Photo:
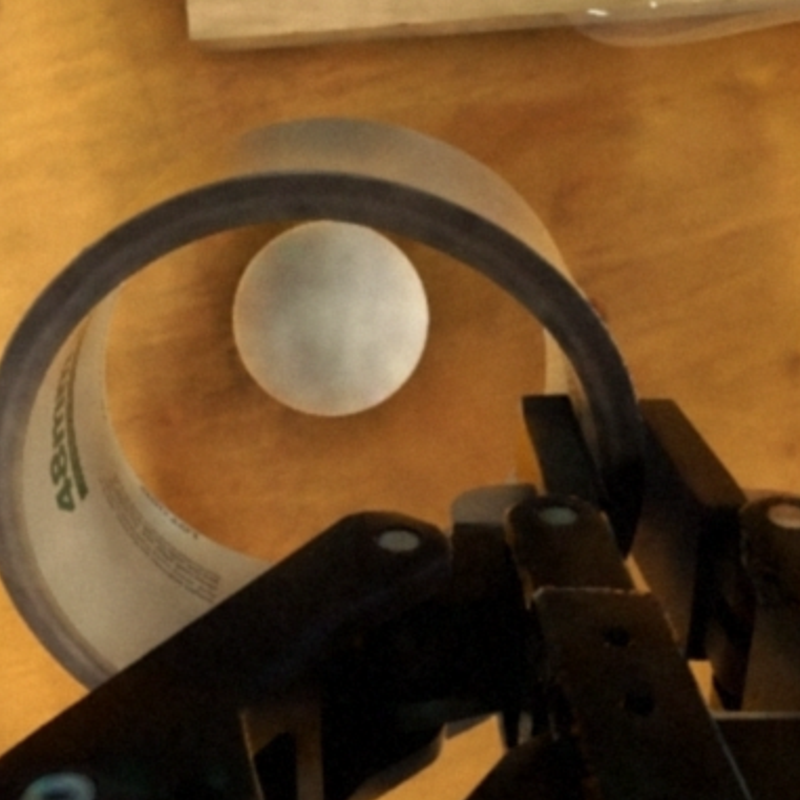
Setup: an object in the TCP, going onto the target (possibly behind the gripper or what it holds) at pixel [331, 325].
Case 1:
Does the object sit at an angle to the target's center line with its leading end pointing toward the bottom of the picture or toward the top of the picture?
up

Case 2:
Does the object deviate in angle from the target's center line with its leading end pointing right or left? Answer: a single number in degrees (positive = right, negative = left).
3.4

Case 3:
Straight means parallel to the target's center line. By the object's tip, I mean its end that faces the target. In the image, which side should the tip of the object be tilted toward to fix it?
Left

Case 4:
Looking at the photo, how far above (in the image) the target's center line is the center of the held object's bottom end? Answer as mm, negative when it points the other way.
-7

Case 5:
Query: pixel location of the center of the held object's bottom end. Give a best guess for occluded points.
[321, 372]

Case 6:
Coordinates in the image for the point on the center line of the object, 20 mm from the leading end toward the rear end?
[314, 415]

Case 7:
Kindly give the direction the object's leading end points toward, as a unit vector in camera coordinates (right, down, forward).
[0.01, -0.35, 0.94]

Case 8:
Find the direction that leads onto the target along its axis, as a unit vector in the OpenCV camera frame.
[-0.05, -0.11, 0.99]

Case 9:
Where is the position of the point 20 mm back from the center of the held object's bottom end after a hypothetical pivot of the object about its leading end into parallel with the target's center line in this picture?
[321, 386]

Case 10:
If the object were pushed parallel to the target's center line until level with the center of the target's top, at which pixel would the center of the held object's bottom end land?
[321, 363]

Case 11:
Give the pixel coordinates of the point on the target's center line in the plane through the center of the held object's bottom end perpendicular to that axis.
[332, 330]
